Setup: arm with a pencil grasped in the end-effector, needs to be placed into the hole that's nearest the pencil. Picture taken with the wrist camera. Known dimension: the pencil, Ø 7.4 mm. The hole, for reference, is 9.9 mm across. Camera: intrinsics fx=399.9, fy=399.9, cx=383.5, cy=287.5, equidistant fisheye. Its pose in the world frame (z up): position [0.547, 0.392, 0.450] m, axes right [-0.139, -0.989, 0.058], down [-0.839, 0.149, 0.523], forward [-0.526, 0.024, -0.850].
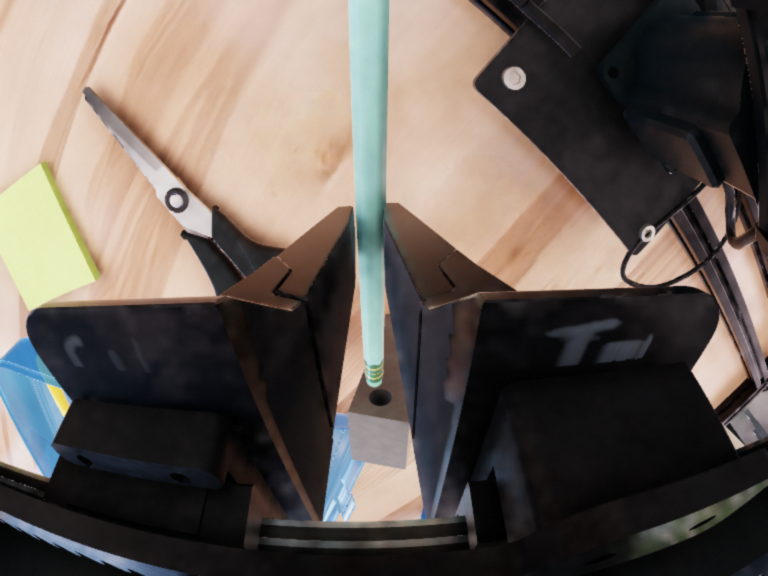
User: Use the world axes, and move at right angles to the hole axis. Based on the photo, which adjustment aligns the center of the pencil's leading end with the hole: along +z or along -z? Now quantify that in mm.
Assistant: +z, 0.4 mm
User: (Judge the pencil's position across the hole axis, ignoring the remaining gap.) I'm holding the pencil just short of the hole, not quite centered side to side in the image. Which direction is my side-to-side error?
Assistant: Leftward.
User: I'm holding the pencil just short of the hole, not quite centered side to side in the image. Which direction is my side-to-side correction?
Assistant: Rightward.
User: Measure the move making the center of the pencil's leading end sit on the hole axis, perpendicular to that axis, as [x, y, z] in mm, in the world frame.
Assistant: [-0.4, -2.4, 0.4]
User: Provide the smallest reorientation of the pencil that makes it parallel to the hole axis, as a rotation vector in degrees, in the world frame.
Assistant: [2, 17, -1]
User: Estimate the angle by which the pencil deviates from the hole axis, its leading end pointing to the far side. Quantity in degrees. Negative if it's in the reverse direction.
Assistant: 17
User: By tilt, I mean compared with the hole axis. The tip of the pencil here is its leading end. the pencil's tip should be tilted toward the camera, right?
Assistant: yes
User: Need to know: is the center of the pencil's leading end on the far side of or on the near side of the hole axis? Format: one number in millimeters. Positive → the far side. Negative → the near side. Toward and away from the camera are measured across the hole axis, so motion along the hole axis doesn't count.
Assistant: 0.3
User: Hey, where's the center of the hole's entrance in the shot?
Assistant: (380, 397)
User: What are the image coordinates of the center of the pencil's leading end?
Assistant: (374, 381)
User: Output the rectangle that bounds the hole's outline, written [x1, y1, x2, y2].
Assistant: [368, 389, 391, 405]
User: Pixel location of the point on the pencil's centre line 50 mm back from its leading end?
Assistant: (372, 305)
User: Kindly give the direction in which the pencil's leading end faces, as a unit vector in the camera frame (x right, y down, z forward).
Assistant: [-0.01, 0.66, 0.75]
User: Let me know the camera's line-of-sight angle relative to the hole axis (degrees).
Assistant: 43 degrees
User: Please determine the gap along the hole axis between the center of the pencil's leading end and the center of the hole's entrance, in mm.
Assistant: 9.5 mm
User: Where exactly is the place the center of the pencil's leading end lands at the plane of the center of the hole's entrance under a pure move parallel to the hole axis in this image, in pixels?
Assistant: (374, 396)
